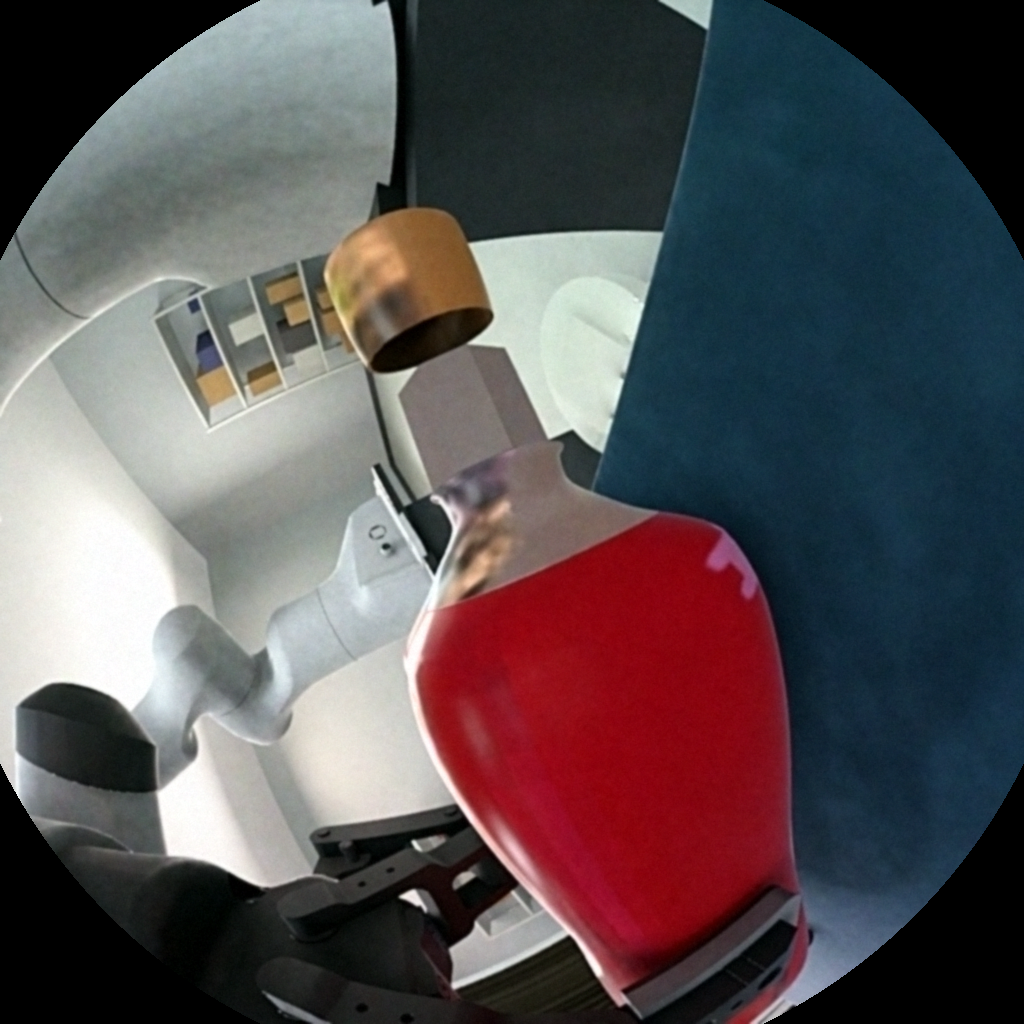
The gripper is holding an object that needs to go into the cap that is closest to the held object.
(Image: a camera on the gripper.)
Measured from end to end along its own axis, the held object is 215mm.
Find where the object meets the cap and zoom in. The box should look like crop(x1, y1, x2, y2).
crop(180, 220, 710, 750)
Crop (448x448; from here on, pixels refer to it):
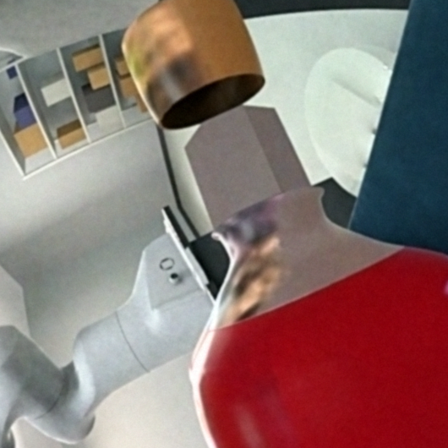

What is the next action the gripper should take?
Swing the object's rear end 15.5° away from the viewer, pivoting on its leading end. Move the object 1.5 mm to the left and 3.5 mm toward the viewer. Then slide it straight in.

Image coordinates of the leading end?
(232, 134)

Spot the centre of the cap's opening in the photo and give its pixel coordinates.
(212, 103)

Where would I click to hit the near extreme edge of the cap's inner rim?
(203, 86)

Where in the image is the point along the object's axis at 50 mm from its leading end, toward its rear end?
(314, 329)

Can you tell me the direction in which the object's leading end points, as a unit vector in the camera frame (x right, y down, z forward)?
[-0.39, -0.92, 0.11]

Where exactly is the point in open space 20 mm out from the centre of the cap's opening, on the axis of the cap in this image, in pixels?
(245, 178)

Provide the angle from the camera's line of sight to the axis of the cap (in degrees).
72.0°

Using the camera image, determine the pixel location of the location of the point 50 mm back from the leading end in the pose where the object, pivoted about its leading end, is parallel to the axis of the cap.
(312, 314)

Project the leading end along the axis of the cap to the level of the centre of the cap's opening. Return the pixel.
(219, 104)
